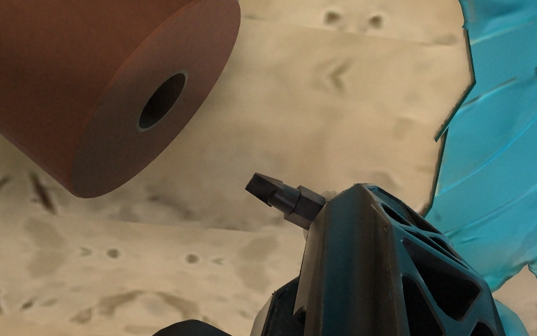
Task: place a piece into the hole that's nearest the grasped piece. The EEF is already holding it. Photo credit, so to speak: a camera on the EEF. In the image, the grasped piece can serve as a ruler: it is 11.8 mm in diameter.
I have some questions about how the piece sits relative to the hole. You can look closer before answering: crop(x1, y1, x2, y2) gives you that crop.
crop(40, 16, 360, 336)
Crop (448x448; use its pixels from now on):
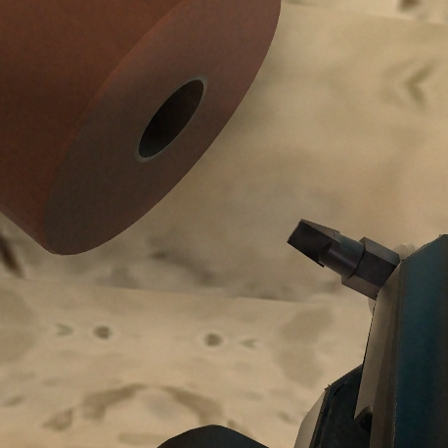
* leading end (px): (294, 230)
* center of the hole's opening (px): (171, 119)
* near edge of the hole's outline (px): (159, 108)
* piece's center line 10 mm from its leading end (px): (356, 261)
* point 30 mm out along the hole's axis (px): (338, 250)
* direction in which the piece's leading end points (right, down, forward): [-0.86, -0.44, -0.26]
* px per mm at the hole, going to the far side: 2.3
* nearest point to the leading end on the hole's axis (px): (301, 222)
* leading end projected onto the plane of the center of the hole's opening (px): (163, 127)

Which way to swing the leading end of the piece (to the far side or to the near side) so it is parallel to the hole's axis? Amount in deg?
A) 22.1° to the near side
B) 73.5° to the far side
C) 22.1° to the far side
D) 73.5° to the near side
C

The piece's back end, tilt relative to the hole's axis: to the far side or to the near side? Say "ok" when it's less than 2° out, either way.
far side

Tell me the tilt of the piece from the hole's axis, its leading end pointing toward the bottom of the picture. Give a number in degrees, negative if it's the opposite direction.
11.3

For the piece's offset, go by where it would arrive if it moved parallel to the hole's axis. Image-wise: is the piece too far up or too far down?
Too far down
